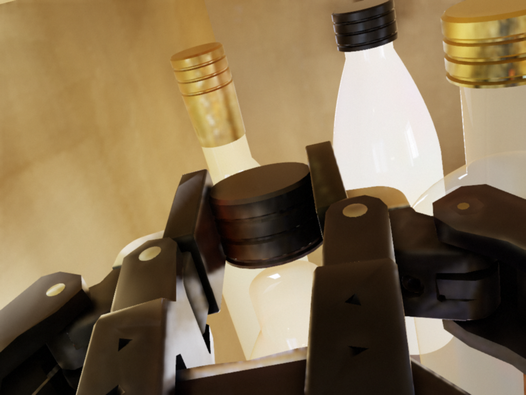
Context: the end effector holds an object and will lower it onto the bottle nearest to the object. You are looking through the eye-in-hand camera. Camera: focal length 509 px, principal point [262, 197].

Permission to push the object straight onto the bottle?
Not yet. Tilt the object's top 8° closer to the camera, pivoting on its leading end. Move the object 15.4 mm farther from the camera. Then slide it straight on.
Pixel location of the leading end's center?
[275, 243]
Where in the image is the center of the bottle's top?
[285, 282]
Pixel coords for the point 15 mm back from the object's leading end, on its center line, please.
[262, 193]
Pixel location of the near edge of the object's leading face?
[282, 265]
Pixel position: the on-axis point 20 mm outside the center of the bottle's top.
[271, 231]
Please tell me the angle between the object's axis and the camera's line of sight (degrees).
67°
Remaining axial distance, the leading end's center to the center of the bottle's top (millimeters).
24.8 mm
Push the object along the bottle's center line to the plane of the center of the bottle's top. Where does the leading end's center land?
[295, 311]
